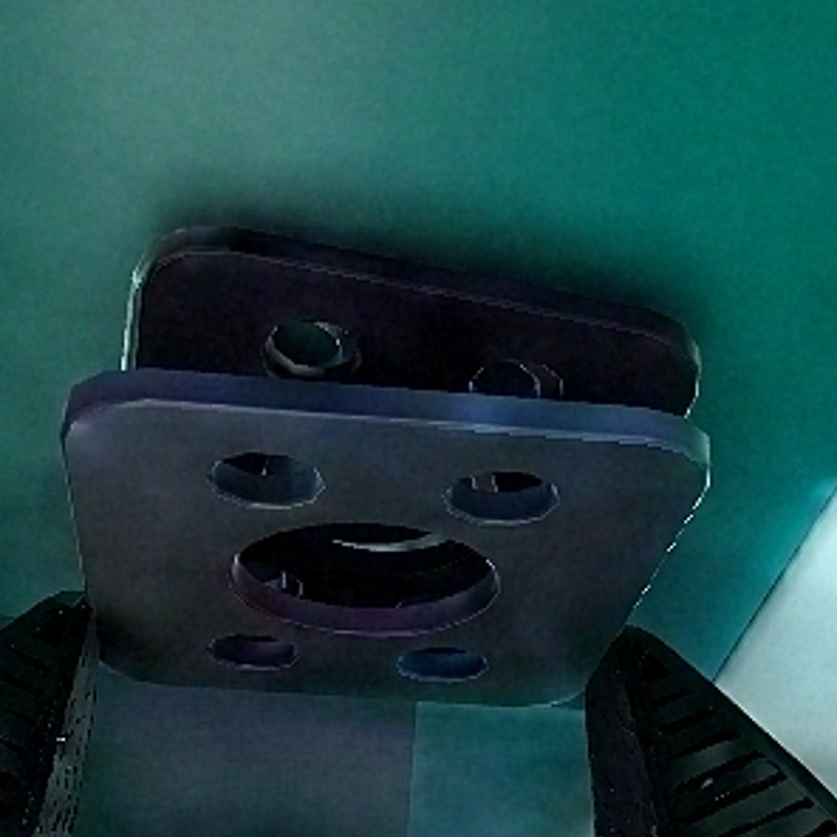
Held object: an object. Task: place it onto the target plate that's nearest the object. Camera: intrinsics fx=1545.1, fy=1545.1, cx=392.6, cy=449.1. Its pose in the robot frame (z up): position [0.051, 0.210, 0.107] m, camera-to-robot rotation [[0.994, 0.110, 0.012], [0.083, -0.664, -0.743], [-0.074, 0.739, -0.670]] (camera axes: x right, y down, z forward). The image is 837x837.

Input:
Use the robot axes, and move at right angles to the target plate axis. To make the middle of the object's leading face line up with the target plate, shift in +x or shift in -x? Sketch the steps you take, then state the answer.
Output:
Move right ≈ 0.7 mm, along [1.00, 0.01, 0.00]
Move away from the camera ≈ 7.1 mm, along [0.01, -1.00, 0.00]
x: 0.7 × 1.0 + 7.1 × 0.01 = 0.8 mm
Final answer: +x

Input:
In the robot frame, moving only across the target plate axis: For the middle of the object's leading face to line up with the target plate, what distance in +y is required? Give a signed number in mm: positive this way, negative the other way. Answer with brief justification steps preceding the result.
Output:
Move right ≈ 0.7 mm, along [1.00, 0.01, 0.00]
Move away from the camera ≈ 7.1 mm, along [0.01, -1.00, 0.00]
y: 0.7 × 0.01 + 7.1 × -1.0 = -7.1 mm
Final answer: -7.1

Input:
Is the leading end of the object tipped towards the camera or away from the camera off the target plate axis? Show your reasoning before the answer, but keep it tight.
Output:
If it were straight, the object would be seen about 52° from end-on
It's seen about 64° from end-on
Its back end leans 64 - 52 = 12° away from the camera, so its leading end points towards the camera
Final answer: towards

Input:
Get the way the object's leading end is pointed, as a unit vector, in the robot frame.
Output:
[-0.06, 0.21, -0.98]

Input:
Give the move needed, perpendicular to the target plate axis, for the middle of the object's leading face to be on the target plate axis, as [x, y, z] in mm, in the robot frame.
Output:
[0.7, -7.1, 0.0]

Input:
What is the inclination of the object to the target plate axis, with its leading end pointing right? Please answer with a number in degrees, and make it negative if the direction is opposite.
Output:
-4

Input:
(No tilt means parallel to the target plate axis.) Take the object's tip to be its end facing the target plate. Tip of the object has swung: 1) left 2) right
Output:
1

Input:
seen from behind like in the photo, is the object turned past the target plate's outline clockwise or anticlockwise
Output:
anticlockwise

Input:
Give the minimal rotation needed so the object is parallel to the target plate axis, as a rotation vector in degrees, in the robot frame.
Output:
[-12, -4, 0]

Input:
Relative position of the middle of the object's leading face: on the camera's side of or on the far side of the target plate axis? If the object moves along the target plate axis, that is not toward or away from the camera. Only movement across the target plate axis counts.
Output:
camera's side

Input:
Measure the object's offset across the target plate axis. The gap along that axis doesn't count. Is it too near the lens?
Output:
Yes
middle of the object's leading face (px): [365, 555]
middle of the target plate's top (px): [378, 501]
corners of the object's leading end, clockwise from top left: [55, 360], [732, 414], [574, 687], [101, 656]
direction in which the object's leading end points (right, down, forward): [0.03, -0.87, 0.50]
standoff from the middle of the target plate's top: 12.6 mm
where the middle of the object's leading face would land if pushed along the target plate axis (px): [376, 453]
